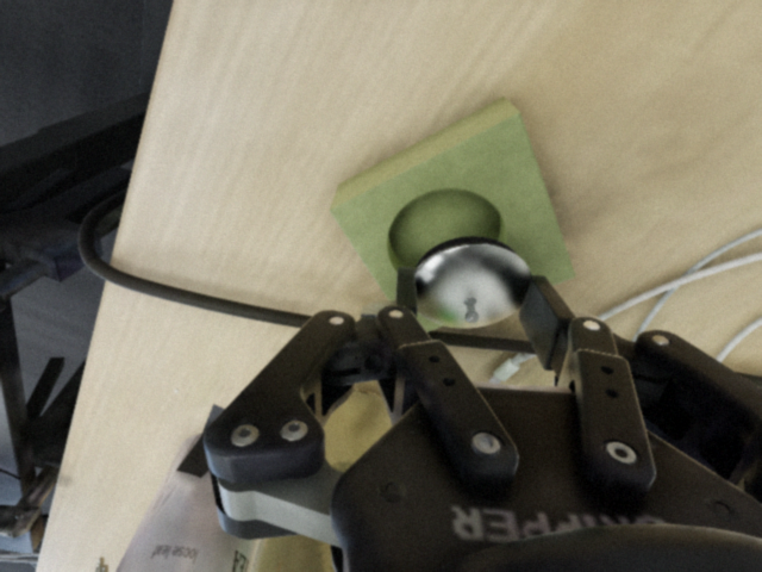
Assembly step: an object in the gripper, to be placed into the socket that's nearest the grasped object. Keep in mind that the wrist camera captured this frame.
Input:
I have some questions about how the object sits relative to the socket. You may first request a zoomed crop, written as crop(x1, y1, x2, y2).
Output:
crop(300, 110, 590, 400)
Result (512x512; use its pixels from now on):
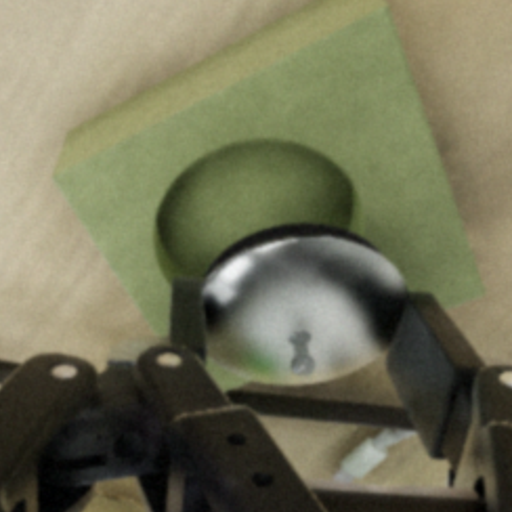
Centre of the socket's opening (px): (257, 238)
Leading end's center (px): (294, 295)
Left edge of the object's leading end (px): (201, 309)
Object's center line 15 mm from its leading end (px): (300, 342)
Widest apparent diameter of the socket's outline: 212 px
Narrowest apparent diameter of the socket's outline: 182 px
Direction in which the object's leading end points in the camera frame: [0.05, -0.73, 0.69]
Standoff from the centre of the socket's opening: 20.4 mm
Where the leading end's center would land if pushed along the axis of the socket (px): (284, 253)
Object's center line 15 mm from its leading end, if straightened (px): (302, 331)

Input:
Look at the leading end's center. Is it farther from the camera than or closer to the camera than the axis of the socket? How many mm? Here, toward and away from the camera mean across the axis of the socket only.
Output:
6.2 mm farther

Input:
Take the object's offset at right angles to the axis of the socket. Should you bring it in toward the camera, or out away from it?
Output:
In toward the camera

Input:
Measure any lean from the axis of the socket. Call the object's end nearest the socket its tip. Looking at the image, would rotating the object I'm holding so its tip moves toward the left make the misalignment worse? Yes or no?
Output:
No

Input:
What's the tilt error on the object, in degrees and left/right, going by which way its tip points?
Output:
3° right

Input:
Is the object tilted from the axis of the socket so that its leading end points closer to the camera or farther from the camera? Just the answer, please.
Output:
Closer
